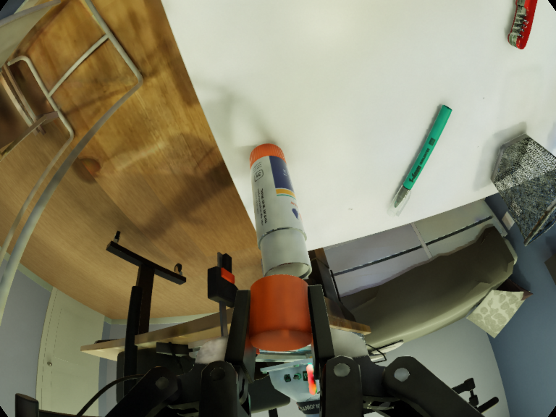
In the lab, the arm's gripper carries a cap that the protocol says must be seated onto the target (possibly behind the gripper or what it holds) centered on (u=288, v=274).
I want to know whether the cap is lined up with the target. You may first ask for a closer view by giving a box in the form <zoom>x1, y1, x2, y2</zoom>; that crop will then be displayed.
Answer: <zoom>200, 200, 340, 340</zoom>
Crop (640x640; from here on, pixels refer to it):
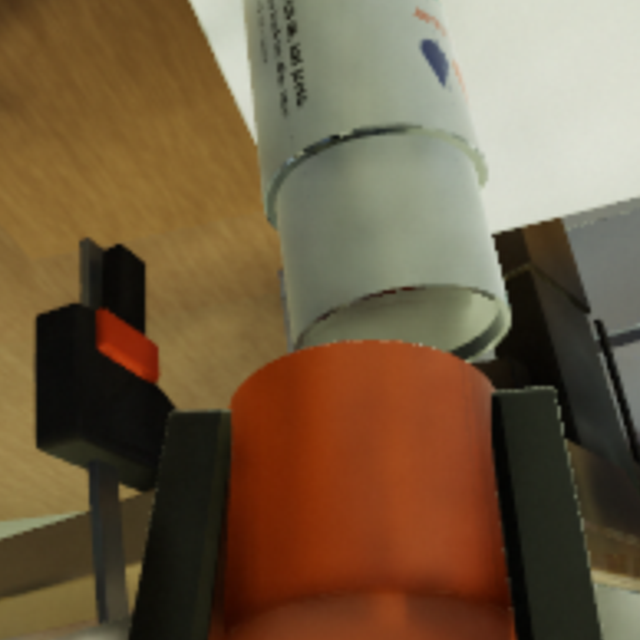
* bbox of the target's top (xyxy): [293, 285, 511, 384]
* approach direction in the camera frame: [-0.14, -0.73, 0.67]
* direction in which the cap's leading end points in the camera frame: [-0.03, -0.59, 0.80]
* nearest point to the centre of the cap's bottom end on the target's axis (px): x=419, y=422
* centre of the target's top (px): x=403, y=339
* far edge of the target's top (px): x=409, y=382
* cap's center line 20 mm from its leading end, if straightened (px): x=395, y=607
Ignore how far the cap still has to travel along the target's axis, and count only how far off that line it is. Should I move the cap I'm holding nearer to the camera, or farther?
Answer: I should move it farther.
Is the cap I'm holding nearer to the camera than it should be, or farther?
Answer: It's nearer than it should be.
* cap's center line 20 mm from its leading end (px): x=371, y=597
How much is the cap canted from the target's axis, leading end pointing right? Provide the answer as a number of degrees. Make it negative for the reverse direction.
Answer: 5
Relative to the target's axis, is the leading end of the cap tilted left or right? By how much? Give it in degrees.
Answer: right, 5°
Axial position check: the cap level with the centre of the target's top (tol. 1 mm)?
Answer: no
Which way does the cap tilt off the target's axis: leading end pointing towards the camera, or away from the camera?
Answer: away
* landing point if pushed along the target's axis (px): x=350, y=333
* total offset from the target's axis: 6.6 mm
